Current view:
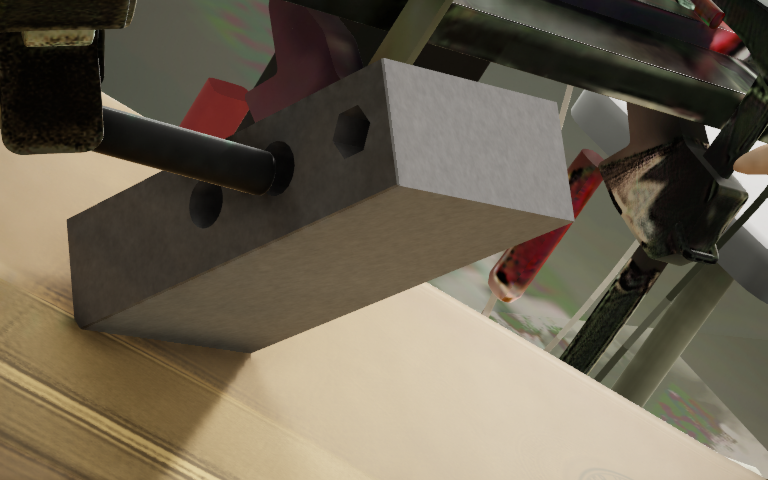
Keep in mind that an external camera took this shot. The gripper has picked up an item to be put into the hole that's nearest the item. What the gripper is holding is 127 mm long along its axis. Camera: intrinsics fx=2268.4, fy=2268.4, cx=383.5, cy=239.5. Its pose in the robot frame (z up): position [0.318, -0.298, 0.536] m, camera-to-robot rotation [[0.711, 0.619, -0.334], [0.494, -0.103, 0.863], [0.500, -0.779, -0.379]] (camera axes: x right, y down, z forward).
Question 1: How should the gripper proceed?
Tilt the item's tail end 4° down in the image and 16° toward the camera, pivoting on its leading end. Shift the item 2.0 mm up in the image and 0.9 mm toward the camera. Then slide it straight in.

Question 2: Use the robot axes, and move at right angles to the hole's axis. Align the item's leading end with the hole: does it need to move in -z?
no

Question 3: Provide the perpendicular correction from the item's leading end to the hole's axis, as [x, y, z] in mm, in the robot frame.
[-0.2, 0.1, 2.2]

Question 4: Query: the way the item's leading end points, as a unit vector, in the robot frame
[0.60, 0.80, 0.08]

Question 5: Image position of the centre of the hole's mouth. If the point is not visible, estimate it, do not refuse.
(276, 168)

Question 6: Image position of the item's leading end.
(268, 175)

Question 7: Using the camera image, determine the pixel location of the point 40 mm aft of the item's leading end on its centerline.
(113, 132)

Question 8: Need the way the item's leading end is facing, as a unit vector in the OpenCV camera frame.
[0.86, 0.23, 0.46]

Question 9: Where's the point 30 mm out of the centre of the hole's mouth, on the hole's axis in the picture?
(176, 148)

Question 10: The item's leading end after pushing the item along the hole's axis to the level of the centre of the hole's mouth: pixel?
(272, 176)
